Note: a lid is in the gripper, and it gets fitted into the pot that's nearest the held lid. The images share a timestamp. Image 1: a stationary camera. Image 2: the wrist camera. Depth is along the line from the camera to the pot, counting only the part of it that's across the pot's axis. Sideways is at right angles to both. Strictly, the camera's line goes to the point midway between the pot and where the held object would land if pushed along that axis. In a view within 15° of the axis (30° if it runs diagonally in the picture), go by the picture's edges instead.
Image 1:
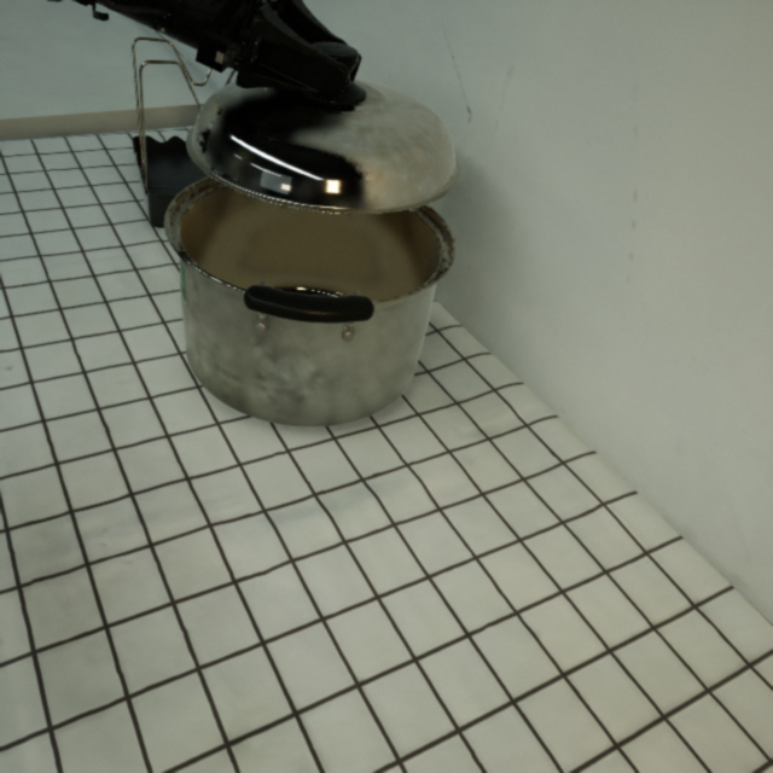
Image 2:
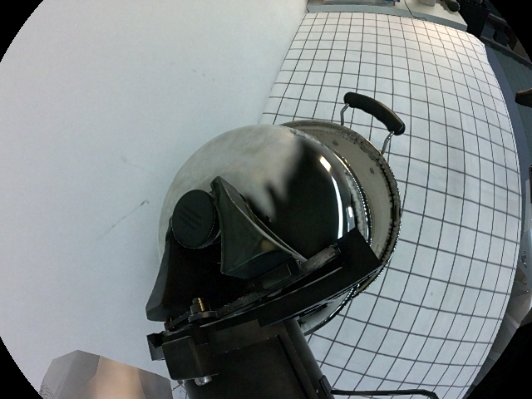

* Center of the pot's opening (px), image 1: [314, 225]
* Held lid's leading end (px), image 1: [326, 151]
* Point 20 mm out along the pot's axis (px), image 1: [316, 201]
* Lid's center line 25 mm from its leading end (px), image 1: [329, 119]
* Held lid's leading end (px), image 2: [247, 230]
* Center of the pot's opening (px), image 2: [295, 207]
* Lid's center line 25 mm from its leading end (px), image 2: [233, 227]
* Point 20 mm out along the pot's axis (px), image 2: [291, 203]
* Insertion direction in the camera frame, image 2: [0.37, 0.24, 0.90]
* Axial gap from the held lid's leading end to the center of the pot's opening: 42 mm
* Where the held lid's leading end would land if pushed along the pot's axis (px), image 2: [264, 234]
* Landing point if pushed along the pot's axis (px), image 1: [322, 200]

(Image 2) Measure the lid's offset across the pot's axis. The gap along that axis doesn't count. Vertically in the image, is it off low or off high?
Low

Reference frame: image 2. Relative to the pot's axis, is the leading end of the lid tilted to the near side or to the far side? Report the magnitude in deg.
0 degrees

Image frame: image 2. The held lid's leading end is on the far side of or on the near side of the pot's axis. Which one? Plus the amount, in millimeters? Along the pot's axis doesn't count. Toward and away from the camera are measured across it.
19 mm to the far side

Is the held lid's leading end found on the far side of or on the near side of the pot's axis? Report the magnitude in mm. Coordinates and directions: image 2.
19 mm to the far side

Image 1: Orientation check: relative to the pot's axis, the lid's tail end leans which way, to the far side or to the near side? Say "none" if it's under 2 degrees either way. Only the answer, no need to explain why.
none

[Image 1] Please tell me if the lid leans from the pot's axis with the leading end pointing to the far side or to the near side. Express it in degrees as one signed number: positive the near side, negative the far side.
0
